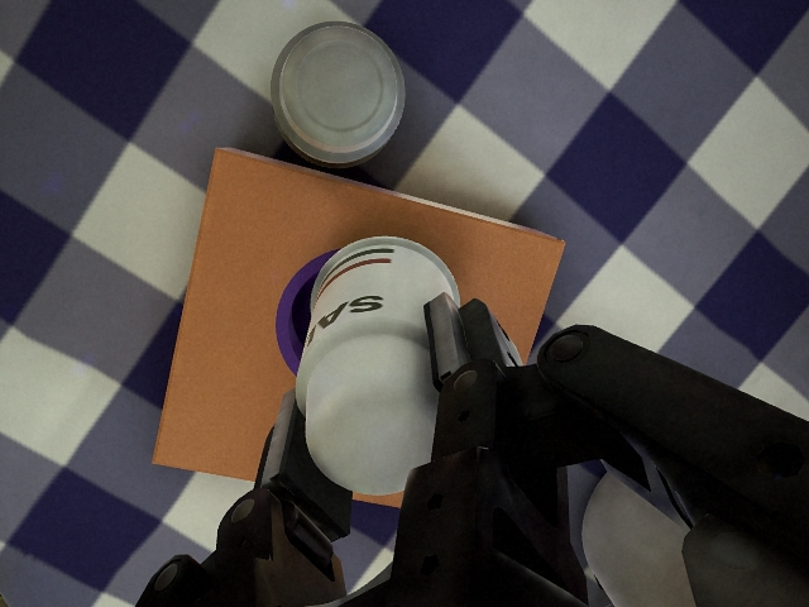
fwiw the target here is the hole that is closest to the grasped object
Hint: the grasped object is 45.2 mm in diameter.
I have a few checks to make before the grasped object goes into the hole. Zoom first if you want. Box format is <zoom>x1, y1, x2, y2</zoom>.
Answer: <zoom>110, 110, 560, 560</zoom>
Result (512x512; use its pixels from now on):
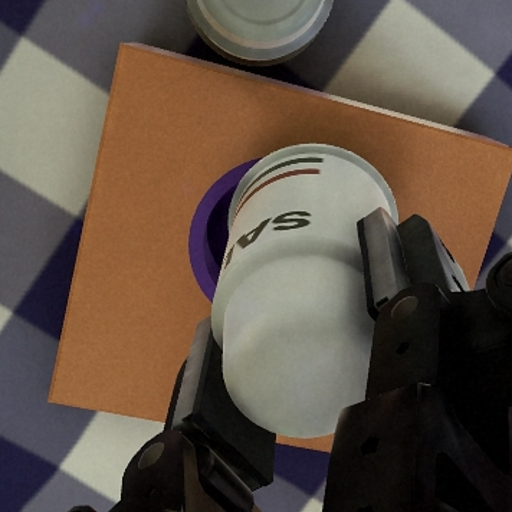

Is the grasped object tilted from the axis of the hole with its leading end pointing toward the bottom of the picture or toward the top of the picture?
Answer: up

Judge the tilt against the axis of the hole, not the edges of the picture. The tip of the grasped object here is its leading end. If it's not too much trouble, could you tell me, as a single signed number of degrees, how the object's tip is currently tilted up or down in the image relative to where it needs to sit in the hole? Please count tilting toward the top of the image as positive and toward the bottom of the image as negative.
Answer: +9°

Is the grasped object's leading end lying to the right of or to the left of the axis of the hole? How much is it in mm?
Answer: 7.9 mm right

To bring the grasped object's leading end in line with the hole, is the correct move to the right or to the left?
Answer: left

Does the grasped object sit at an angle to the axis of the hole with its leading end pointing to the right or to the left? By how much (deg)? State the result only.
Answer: 7° right

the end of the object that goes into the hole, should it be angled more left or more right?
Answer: left

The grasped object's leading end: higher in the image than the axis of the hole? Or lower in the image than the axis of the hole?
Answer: higher

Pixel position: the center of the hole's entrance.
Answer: [281, 246]

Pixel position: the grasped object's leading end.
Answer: [313, 222]

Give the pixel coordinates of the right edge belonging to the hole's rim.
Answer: [358, 243]

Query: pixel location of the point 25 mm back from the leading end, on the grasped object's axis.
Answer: [310, 264]

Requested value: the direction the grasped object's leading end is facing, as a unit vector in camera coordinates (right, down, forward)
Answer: [0.00, -0.40, 0.92]

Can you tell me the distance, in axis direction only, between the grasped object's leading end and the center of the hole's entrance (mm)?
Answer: 20.7

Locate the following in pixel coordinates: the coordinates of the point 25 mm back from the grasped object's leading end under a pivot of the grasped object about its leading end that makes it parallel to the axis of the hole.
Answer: [323, 248]

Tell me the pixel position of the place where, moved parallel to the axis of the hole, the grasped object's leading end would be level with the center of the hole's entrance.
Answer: [307, 205]
